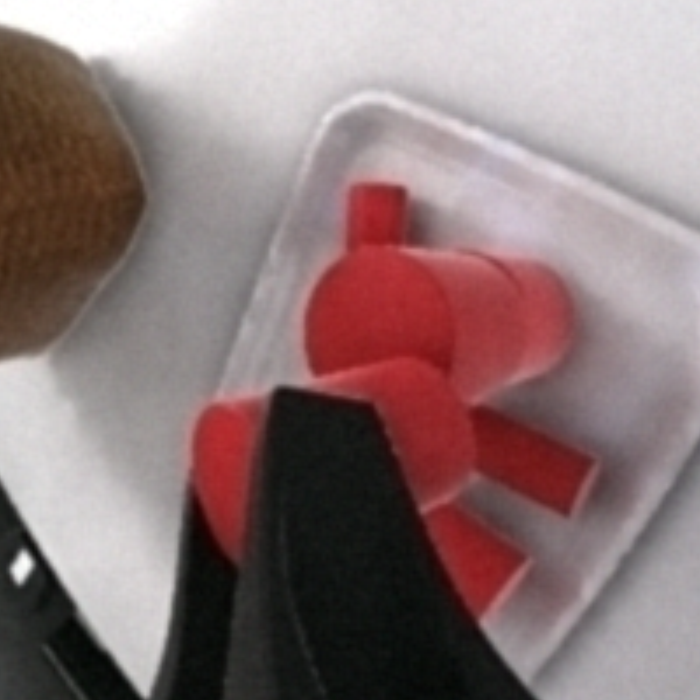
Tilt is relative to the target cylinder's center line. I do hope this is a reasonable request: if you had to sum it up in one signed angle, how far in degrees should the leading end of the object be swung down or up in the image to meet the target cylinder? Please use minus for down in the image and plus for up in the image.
-3°
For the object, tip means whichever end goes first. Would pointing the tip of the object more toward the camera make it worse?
Yes
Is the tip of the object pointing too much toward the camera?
Yes
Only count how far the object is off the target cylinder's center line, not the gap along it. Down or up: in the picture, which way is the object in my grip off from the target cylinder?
down
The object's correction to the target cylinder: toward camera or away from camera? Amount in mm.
Away from camera, 10.1 mm.
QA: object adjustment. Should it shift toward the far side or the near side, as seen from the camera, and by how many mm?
Far side, 10.1 mm
